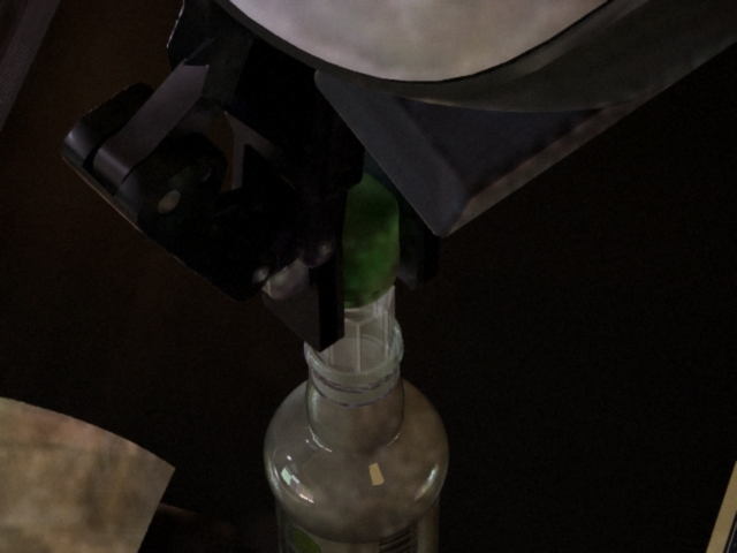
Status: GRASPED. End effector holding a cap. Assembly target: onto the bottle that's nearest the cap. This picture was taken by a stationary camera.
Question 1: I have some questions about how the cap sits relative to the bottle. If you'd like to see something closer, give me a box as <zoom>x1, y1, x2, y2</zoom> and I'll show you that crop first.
<zoom>280, 190, 460, 370</zoom>
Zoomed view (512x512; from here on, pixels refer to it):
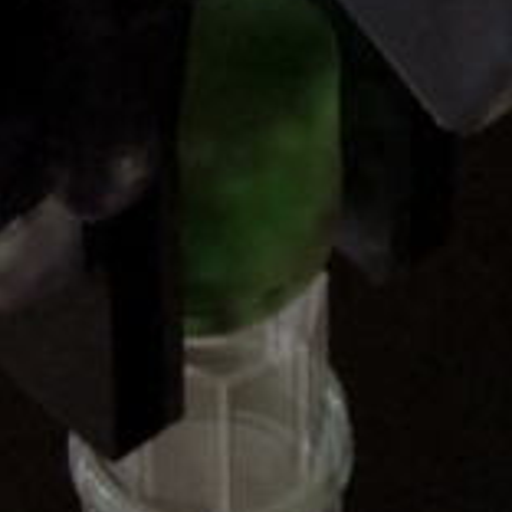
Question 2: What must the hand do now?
It's lined up and straight, so guide it straight on.
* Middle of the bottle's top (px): [207, 293]
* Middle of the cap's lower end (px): [187, 221]
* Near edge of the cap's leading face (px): [190, 340]
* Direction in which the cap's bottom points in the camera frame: [0.00, 0.61, 0.79]
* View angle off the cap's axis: 38°
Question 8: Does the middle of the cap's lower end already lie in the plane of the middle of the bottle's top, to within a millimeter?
No
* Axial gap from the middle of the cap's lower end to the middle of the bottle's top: 8.3 mm
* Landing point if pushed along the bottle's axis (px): [189, 282]
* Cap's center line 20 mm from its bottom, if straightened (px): [183, 70]
